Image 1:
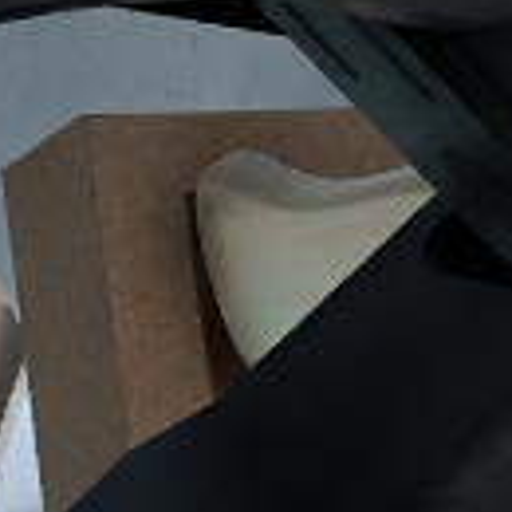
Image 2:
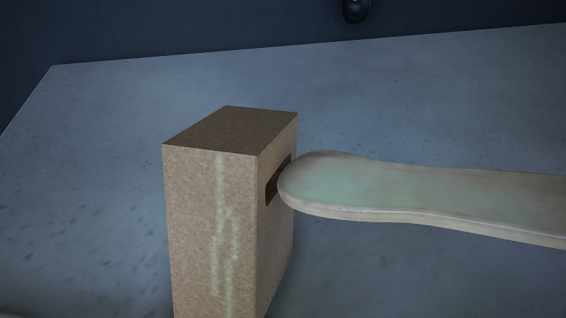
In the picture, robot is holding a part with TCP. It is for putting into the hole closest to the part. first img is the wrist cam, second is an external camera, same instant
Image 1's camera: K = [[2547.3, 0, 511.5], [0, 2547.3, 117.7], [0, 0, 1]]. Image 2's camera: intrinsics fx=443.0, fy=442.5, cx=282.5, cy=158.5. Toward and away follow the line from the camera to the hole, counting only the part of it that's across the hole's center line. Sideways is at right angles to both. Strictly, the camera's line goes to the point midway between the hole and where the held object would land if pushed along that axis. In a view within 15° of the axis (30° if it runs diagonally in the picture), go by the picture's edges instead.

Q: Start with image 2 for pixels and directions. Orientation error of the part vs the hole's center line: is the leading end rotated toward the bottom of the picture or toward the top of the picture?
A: down
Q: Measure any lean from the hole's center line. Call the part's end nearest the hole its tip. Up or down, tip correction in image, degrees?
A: Up 2°
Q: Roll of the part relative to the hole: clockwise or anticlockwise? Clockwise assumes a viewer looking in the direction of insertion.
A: anticlockwise
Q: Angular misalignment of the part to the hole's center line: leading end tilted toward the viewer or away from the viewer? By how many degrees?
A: away, 16°
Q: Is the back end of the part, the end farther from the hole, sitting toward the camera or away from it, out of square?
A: Toward the camera
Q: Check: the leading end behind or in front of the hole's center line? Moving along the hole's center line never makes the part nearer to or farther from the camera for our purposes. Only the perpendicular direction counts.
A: behind
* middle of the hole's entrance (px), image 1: (228, 294)
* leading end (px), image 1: (228, 270)
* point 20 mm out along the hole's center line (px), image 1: (301, 259)
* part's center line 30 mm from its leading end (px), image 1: (313, 277)
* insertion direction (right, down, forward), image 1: [-0.52, 0.26, 0.81]
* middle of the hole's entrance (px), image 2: (279, 177)
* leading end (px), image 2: (284, 174)
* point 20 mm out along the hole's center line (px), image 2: (340, 185)
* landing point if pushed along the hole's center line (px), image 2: (281, 173)
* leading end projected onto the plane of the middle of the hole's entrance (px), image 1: (224, 271)
